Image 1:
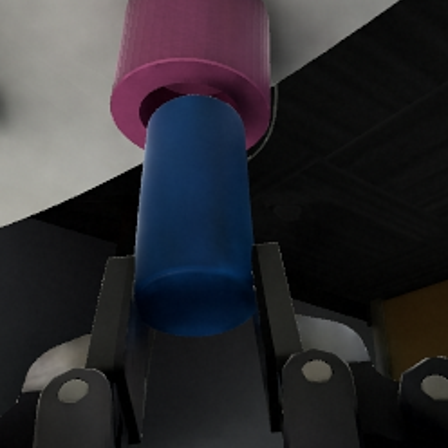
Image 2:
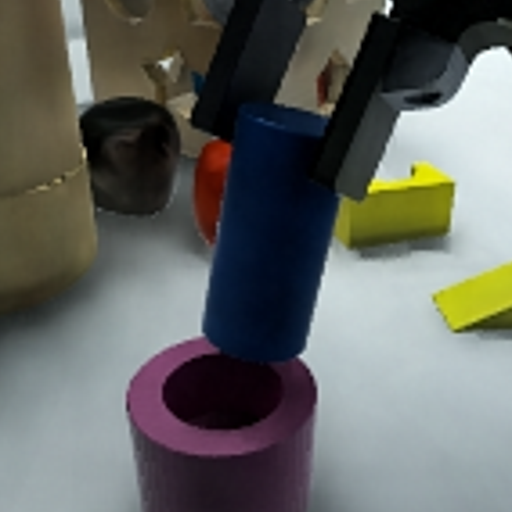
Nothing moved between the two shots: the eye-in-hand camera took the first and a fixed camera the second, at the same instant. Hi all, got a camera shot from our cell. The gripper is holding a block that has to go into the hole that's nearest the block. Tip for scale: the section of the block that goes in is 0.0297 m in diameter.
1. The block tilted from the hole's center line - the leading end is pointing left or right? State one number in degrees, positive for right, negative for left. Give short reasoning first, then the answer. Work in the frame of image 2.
Leading end at [253, 336]
50 mm back along its center line: [291, 163]
If it were straight, that would be at [253, 167]
The difference has a component of 39.5 px right
At about 4.16 px/mm, that's 39.5 / 4.16 = 9.5 mm
Its rear end leans asin(9.5 / 50) = 11° that way, so its leading end points left
So: -11
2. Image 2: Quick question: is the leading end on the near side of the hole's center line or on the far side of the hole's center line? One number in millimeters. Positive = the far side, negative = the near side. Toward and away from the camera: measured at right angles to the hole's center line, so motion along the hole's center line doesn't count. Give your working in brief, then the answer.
Image 2: leading end at [253, 336], hole at [223, 388]
Image 1: leading end at [196, 132], hole at [190, 117]
Let g be the gap along the axis, d the offset away from image 2's camera, and s the offset to the right in image 2
s ≈ 8.6 mm
In image 2 it looks 13.9 mm out along the axis: 0.76 g + 0.65 d - 0.02 s = 13.9
In image 1 it looks 4.3 mm out along the axis: 0.78 g - 0.44 d - 0.44 s = 4.3
Solving: g = 13.6 mm, d = 5.7 mm
So: +5.7
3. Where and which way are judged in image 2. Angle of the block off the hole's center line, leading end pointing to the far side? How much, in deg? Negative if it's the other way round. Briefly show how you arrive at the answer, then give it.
If it were straight, the block would be seen about 54° from end-on
It's seen about 62° from end-on
Its rear end leans 62 - 54 = 8° to the far side, so its leading end points to the near side
So: -8
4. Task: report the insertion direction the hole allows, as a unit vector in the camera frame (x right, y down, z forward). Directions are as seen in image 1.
[0.03, -0.87, 0.49]
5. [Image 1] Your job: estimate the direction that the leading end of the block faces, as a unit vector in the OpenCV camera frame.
[-0.04, -0.75, 0.66]
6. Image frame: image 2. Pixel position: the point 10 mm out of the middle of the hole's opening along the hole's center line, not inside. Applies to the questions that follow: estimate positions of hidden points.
[222, 360]
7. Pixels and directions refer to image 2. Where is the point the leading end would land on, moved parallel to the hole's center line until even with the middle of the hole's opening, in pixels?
[254, 374]
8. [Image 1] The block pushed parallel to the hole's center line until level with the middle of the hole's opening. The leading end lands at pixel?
[198, 97]
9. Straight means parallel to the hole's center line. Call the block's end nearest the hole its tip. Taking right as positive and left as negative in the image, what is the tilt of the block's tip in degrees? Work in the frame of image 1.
-3°
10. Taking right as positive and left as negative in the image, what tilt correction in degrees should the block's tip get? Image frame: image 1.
3°
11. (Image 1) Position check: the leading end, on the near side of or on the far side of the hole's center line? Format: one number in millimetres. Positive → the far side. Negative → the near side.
-10.1
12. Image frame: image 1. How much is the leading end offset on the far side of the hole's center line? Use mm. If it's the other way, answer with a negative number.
-10.1
